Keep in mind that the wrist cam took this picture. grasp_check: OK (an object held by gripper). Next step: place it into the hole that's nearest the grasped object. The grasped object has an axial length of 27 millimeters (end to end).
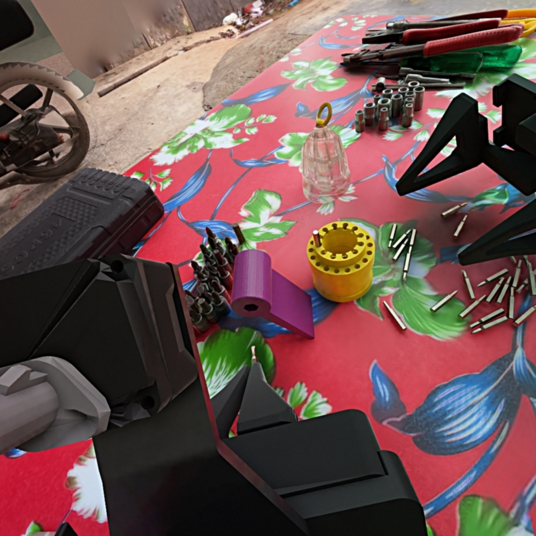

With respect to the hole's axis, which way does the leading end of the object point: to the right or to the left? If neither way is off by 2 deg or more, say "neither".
left
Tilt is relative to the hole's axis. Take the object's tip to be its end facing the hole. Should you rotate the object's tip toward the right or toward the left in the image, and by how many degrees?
Toward the right, 7.9°
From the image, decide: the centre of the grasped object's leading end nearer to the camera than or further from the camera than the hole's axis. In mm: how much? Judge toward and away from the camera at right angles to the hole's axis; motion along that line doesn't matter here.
further, 3.1 mm
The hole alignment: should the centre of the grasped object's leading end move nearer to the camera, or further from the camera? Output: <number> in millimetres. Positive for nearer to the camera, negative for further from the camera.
3.1
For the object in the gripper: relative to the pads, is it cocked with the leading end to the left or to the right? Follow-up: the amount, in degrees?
right, 1.0 deg
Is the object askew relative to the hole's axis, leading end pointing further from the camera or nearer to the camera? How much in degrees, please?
Hard to tell from this view: probably between 2.0 deg nearer and 28.0 deg further. A closer look or another angle would help.
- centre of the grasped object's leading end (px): (253, 346)
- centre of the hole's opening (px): (251, 307)
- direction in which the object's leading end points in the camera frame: [-0.14, -0.74, 0.66]
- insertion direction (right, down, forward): [0.01, -0.80, 0.60]
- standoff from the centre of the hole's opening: 25.5 mm
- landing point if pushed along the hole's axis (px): (254, 310)
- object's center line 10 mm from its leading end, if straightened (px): (252, 362)
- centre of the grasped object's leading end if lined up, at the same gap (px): (249, 344)
